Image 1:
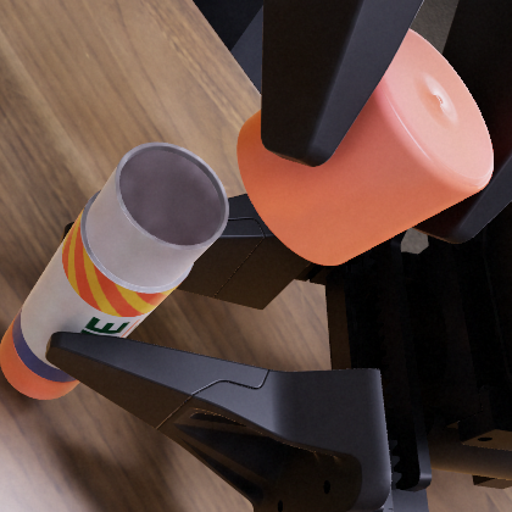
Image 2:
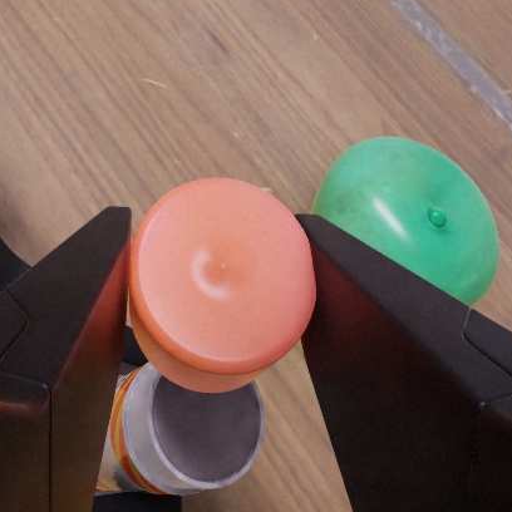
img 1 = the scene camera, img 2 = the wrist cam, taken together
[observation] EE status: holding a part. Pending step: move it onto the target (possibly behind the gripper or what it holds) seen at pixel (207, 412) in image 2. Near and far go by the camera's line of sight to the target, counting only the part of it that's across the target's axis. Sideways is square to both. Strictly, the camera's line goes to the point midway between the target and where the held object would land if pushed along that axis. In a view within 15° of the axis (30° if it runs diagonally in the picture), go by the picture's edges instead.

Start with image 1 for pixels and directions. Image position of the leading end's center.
(300,187)
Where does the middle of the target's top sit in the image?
(173,193)
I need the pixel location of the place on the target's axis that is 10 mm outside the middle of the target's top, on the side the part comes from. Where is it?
(196,165)
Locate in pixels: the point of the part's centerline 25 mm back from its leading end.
(437,99)
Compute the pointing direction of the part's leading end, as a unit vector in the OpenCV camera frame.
[-0.58, 0.40, 0.71]
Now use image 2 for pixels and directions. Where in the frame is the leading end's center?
(208,302)
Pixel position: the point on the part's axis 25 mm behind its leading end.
(223,265)
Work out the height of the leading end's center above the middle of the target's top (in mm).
28.4 mm
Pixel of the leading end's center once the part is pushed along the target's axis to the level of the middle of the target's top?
(163,332)
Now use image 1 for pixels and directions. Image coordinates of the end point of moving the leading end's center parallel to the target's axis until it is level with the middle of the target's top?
(217,265)
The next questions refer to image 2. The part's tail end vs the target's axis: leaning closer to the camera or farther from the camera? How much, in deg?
closer, 13°
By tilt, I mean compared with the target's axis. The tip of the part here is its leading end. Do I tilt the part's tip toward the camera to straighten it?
Yes.
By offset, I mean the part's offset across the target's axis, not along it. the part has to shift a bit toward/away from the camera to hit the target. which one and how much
away, 3.0 mm
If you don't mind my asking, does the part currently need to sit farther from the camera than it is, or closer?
farther
